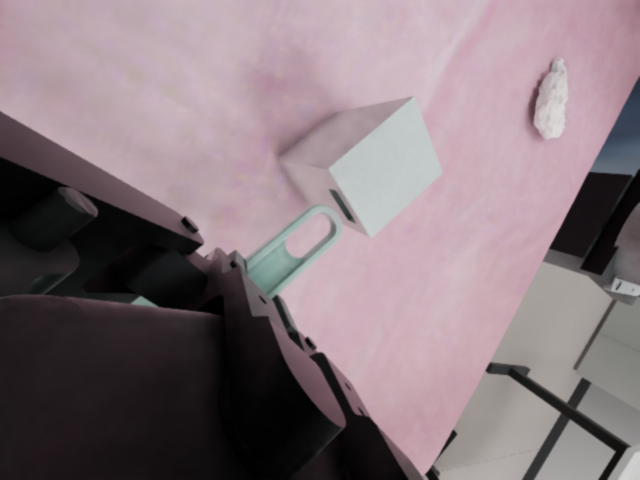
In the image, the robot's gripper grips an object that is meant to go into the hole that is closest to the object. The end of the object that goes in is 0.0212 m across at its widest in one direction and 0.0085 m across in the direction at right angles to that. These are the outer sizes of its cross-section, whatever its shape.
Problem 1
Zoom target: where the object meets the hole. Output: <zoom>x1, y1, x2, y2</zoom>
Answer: <zoom>190, 140, 360, 310</zoom>
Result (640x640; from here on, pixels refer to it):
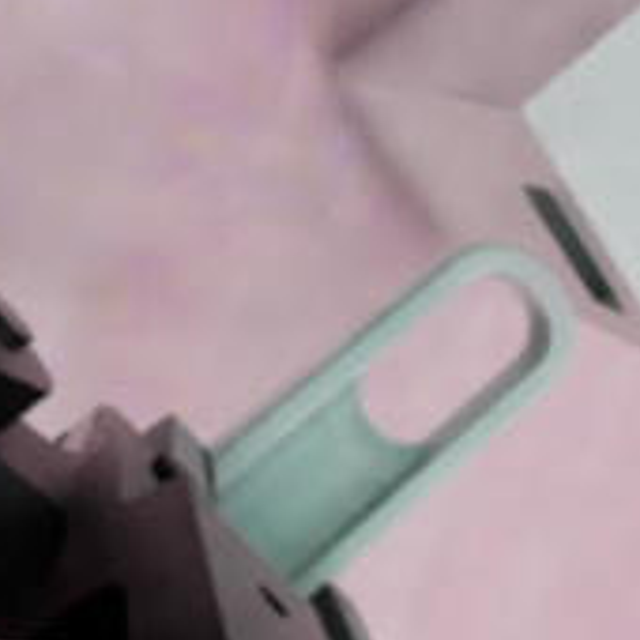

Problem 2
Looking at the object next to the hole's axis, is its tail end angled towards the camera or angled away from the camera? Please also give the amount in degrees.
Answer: Away, 1.0°

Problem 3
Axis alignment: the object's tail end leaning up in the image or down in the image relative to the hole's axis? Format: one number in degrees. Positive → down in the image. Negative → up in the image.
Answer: -0.4

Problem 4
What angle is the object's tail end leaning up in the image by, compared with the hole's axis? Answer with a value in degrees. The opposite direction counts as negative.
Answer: 0.4

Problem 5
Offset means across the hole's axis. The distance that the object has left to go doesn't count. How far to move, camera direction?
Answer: 6.9 mm away from the camera.

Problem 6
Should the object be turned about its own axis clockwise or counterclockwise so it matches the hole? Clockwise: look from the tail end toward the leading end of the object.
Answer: Clockwise
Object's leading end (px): (546, 274)
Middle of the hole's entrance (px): (573, 249)
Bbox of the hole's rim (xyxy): [516, 180, 629, 317]
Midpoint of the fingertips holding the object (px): (198, 582)
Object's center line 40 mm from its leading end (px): (304, 483)
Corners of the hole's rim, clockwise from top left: (516, 180), (550, 190), (629, 317), (594, 301)
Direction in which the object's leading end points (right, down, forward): [0.75, -0.65, 0.12]
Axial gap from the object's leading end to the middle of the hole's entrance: 6.8 mm
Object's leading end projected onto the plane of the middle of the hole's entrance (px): (585, 240)
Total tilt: 1.1°
